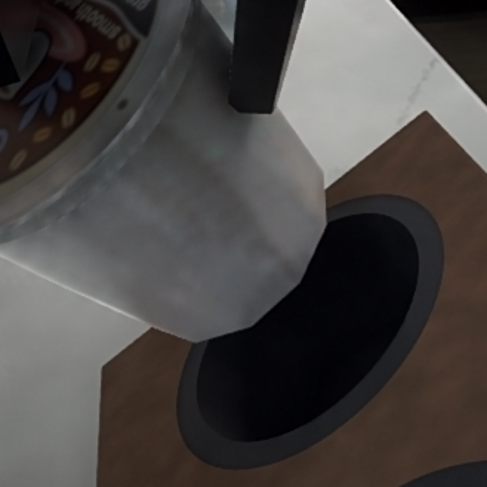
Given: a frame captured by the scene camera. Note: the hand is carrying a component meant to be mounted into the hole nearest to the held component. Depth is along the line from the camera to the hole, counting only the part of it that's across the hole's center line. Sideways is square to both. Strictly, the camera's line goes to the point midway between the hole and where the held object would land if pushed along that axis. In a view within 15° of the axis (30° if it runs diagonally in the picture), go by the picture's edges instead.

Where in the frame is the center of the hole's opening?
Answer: (302, 317)

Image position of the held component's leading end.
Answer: (228, 234)

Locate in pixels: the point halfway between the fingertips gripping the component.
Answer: (133, 33)

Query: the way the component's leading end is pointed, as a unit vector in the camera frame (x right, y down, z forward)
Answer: [0.48, 0.52, 0.71]

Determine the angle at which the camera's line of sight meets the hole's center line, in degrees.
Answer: 58°

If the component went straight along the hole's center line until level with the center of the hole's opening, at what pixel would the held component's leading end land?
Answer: (297, 303)

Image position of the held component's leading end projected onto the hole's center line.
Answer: (231, 247)

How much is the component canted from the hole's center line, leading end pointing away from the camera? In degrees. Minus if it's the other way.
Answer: 19

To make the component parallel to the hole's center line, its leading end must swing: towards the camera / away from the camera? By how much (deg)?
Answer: towards, 19°

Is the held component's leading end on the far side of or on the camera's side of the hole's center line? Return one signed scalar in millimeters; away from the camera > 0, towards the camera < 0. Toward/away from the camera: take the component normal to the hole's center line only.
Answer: 4.2

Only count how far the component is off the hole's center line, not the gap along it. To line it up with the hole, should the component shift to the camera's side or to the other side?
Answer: the camera's side
